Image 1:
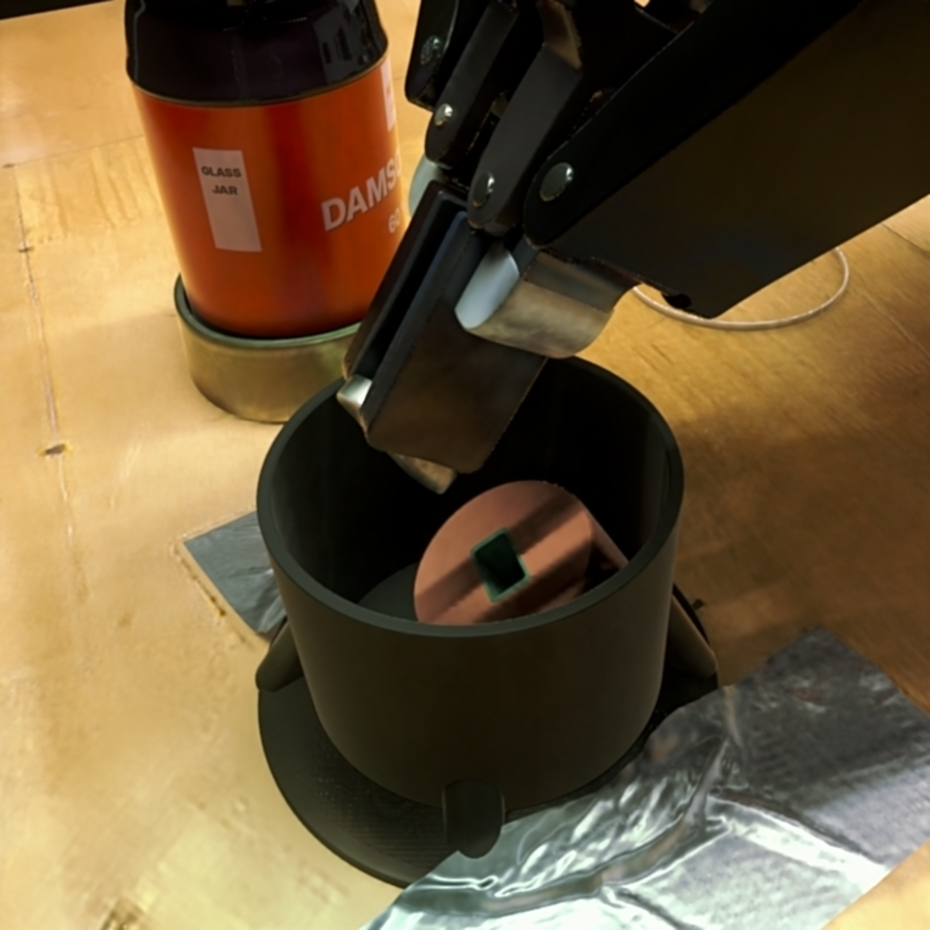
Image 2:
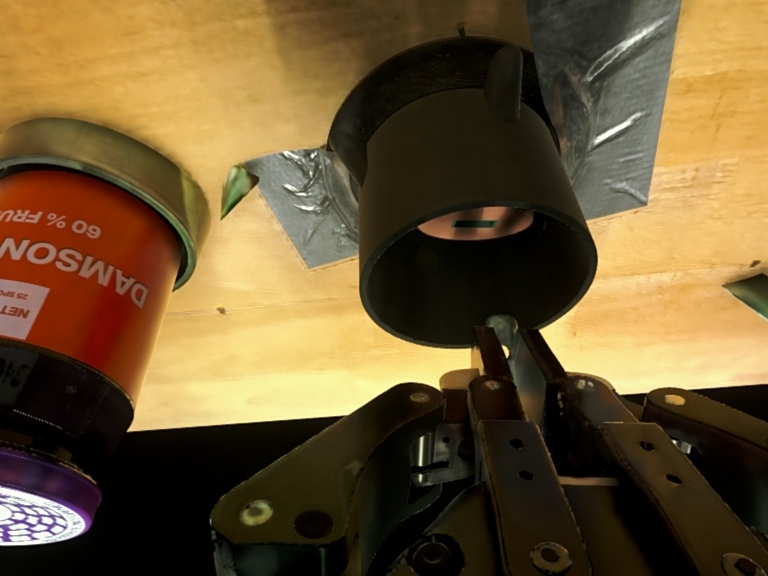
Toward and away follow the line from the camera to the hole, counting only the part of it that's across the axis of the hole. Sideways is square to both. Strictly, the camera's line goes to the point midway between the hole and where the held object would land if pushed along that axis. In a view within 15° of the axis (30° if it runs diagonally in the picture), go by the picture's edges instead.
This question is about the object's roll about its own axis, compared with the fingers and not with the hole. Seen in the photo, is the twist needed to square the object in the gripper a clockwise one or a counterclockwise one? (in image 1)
It's a clockwise twist.
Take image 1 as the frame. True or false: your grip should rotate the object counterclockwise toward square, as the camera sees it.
False
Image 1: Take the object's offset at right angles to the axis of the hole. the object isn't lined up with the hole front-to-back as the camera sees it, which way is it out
forward, toward the camera
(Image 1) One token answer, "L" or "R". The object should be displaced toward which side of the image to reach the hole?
L
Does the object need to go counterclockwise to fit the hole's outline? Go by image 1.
No
